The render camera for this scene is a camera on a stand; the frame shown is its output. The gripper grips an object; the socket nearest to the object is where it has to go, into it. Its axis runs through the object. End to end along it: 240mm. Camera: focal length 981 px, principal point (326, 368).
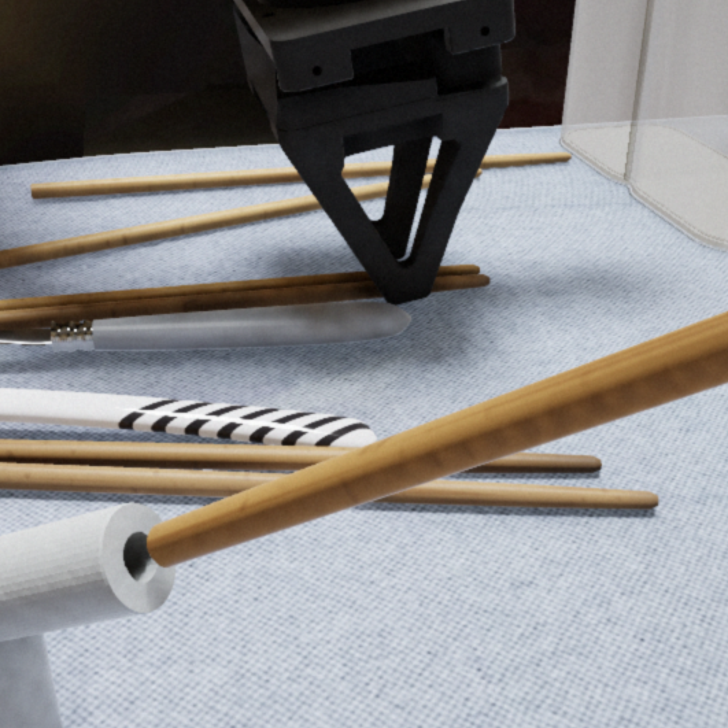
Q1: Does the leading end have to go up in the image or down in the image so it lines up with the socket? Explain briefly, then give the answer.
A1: Leading end at (161, 546), socket at (140, 557)
Gap along the axis ≈ 3.6 mm
Pushed straight in, it lands at (142, 550)
Its miss has a component of 6.1 px up in the image
Scale that way ≈ 6.96 px/mm
Offset = 6.1 / 6.96 = 0.9 mm
So: Down
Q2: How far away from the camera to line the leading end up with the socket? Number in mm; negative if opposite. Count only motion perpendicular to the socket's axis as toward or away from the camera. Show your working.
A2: Leading end at (161, 546), socket at (140, 557)
Gap along the axis ≈ 3.6 mm
Pushed straight in, it lands at (142, 550)
Its miss has a component of 2.7 px away from the camera
Scale that way ≈ 4.57 px/mm
Offset = 2.7 / 4.57 = 0.6 mm
So: -0.6
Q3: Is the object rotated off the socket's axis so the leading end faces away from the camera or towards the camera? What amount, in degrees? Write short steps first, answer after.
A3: Leading end at (161, 546)
50 mm back along its center line: (452, 443)
If it were straight, that would be at (481, 473)
The difference has a component of 17.0 px towards the camera
At about 3.06 px/mm, that's 17.0 / 3.06 = 5.6 mm
Its back end leans asin(5.6 / 50) = 6° that way, so its leading end points away from the camera
So: Away, 6°
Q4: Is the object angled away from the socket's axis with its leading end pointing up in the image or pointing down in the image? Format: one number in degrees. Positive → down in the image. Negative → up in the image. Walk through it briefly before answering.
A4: Leading end at (161, 546)
50 mm back along its center line: (452, 443)
If it were straight, that would be at (481, 473)
The difference has a component of 34.2 px up in the image
At about 8.52 px/mm, that's 34.2 / 8.52 = 4.0 mm
Its back end leans asin(4.0 / 50) = 5° that way, so its leading end points down in the image
So: 5
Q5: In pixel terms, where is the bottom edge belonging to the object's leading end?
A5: (166, 568)
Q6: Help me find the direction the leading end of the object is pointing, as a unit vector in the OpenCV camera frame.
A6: [-0.77, 0.34, 0.54]
